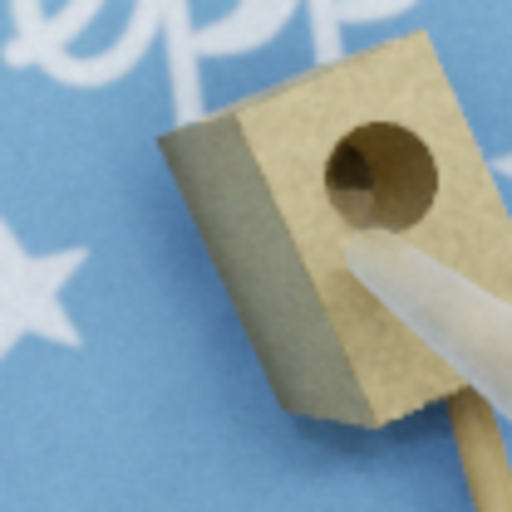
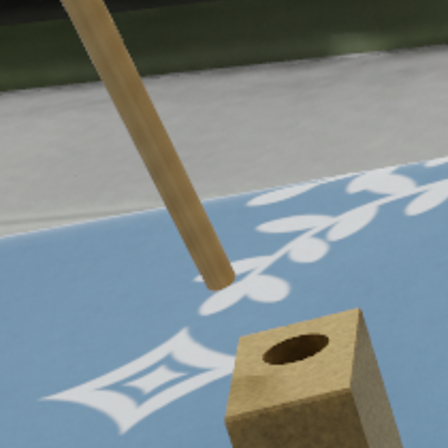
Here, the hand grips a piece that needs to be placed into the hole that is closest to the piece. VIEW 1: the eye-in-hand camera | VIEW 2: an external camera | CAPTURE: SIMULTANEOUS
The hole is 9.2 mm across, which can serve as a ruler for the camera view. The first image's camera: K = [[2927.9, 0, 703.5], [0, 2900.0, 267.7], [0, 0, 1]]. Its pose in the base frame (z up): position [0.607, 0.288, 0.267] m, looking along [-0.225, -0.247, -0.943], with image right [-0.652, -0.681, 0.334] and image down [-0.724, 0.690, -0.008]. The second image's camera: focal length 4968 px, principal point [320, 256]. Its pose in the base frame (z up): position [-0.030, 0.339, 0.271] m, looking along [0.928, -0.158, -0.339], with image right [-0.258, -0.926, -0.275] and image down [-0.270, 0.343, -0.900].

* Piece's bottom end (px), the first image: [373, 254]
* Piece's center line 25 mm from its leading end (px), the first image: [421, 291]
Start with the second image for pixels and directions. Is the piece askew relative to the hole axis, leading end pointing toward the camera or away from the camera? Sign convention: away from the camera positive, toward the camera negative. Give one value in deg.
2
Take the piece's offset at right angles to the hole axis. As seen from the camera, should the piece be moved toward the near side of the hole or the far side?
far
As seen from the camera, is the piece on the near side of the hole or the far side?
near
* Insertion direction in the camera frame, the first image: [-0.33, 0.01, 0.94]
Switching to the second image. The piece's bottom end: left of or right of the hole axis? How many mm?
Left, 6.6 mm
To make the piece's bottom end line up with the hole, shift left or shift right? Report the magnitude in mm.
Right, 6.6 mm
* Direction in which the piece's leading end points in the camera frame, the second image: [0.41, 0.83, 0.37]
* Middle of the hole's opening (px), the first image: [381, 178]
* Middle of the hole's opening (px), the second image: [295, 349]
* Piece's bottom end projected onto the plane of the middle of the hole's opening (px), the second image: [250, 371]
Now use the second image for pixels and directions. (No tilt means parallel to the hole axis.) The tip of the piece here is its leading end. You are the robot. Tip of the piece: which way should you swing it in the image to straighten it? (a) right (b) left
b
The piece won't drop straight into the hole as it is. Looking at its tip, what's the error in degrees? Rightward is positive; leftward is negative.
+8°
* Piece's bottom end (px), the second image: [223, 284]
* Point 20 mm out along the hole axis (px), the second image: [253, 212]
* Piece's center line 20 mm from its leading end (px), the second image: [159, 155]
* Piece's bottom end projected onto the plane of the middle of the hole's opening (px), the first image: [336, 256]
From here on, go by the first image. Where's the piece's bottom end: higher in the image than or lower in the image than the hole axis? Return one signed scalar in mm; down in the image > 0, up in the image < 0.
6.3
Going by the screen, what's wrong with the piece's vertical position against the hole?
It's low
